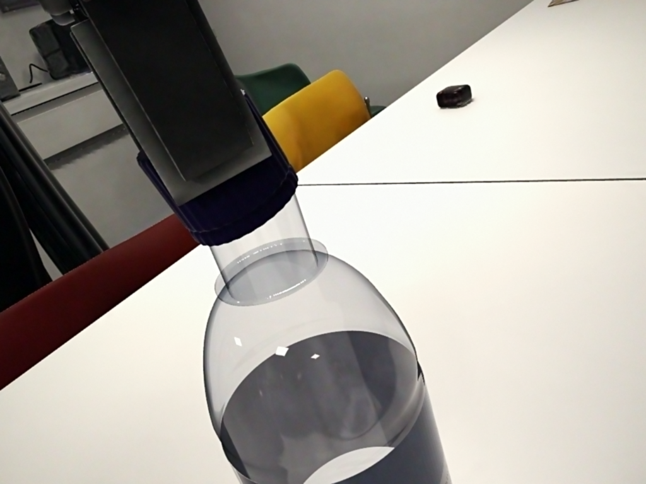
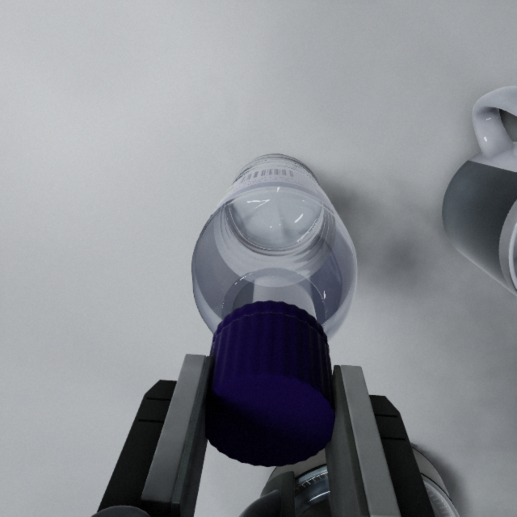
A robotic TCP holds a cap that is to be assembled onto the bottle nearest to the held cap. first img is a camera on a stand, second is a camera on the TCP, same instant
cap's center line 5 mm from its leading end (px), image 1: (236, 192)
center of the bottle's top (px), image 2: (273, 317)
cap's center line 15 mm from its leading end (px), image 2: (268, 389)
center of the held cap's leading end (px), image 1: (247, 208)
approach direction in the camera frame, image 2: [0.04, -0.31, 0.95]
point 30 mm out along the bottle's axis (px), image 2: (272, 373)
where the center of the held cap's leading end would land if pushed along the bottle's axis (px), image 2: (270, 317)
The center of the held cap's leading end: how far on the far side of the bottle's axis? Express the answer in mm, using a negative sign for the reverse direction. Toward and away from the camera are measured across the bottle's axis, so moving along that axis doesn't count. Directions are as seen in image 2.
-0.1
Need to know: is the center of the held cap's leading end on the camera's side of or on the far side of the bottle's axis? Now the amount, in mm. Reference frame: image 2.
0.1 mm to the camera's side
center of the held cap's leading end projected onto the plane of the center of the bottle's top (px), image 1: (269, 265)
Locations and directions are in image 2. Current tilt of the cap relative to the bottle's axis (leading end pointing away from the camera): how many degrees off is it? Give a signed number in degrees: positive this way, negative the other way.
-13
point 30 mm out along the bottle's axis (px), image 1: (229, 160)
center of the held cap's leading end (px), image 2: (270, 345)
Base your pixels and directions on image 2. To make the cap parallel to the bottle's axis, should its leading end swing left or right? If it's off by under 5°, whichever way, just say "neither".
neither
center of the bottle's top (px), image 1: (270, 266)
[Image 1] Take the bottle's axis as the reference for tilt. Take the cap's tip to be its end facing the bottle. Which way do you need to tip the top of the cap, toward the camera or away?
away
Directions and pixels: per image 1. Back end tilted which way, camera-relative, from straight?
Toward the camera.
